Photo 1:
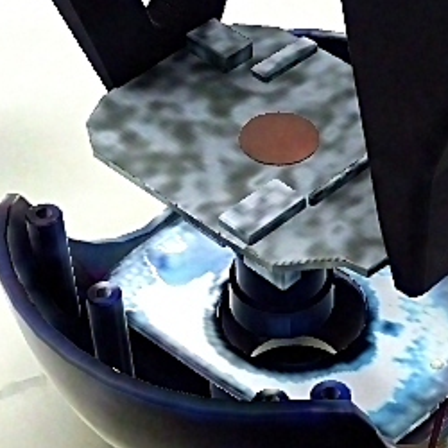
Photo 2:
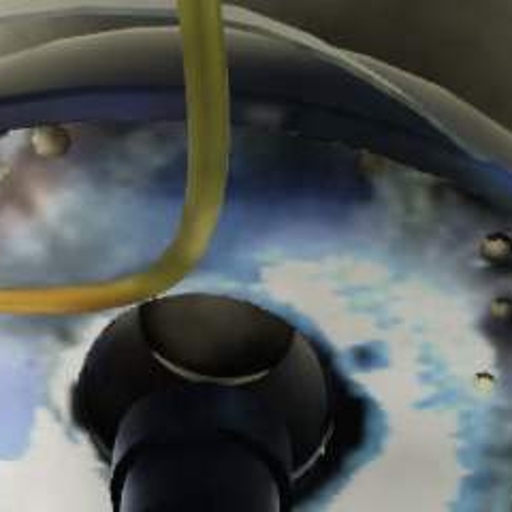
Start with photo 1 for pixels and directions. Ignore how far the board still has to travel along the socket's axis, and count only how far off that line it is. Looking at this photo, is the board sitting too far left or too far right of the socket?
It's sitting too far left.

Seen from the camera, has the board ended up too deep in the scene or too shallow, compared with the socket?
Too shallow

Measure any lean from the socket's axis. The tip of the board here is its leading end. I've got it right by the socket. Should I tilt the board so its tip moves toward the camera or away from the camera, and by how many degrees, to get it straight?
Tip toward the camera, 4°

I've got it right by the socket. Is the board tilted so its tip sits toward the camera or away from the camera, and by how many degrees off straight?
Tip away from the camera, 4°

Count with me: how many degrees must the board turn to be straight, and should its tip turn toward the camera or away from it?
4 degrees, toward the camera.
